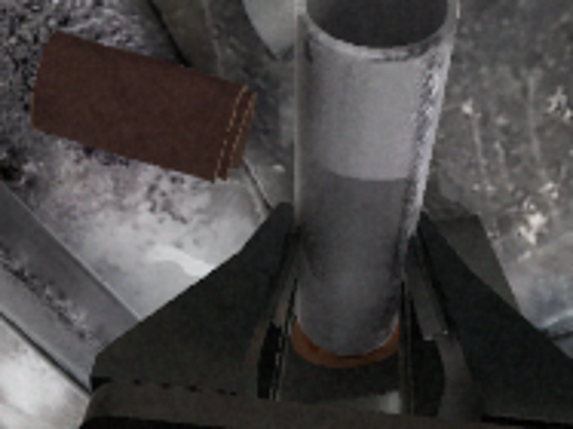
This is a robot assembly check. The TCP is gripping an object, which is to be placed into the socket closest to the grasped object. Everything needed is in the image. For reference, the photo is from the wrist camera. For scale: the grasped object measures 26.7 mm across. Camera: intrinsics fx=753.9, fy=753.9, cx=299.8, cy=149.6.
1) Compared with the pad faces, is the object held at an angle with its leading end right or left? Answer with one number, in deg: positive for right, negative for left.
1
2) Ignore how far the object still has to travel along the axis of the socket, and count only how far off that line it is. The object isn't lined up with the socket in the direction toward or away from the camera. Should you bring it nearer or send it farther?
Farther
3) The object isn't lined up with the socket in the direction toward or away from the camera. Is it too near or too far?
Too near
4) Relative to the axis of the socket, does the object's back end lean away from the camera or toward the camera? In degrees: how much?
Toward, 27 degrees
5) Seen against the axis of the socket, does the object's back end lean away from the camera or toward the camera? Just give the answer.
Toward
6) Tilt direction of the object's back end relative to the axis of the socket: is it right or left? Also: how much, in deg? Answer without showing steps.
Right, 9 degrees
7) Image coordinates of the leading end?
[347, 308]
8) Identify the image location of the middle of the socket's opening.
[354, 324]
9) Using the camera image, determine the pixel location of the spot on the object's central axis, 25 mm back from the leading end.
[352, 253]
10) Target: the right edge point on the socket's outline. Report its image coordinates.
[405, 313]
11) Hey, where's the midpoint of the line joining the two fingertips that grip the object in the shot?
[353, 236]
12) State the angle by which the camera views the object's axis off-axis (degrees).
31 degrees
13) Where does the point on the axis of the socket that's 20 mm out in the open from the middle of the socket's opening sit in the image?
[340, 260]
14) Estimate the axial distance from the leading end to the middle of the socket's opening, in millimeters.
8.6 mm
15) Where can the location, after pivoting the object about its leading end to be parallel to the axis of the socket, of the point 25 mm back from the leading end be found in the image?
[328, 223]
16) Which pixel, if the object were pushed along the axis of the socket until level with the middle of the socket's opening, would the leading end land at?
[353, 335]
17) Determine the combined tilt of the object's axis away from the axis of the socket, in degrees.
28 degrees
